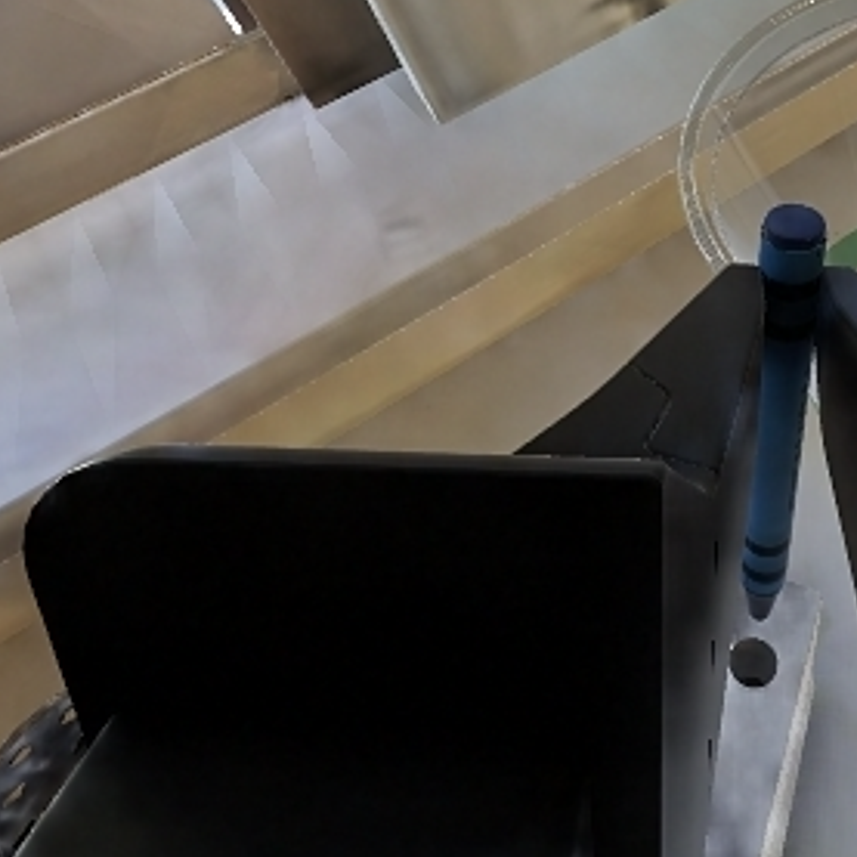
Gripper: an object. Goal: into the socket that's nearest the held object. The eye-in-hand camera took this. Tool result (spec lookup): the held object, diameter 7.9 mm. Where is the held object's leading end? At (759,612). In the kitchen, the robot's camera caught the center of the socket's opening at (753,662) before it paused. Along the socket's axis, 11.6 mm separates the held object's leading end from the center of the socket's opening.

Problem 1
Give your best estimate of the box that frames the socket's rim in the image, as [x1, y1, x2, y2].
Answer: [728, 638, 777, 687]
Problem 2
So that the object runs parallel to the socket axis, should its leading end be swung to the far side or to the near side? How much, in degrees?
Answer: 1 degree to the near side
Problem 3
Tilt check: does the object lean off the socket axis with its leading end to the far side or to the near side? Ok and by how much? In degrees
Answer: 1 degree to the far side
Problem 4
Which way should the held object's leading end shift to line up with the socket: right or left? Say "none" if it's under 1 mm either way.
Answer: none
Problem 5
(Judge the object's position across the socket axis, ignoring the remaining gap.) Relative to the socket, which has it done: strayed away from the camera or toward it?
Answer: away
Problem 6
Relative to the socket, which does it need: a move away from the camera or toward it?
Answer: toward
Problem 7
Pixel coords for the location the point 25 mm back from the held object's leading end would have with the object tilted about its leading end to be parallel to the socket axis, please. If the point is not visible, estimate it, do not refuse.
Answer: (766,523)
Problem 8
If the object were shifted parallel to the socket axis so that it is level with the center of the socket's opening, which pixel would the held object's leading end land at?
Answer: (756,648)
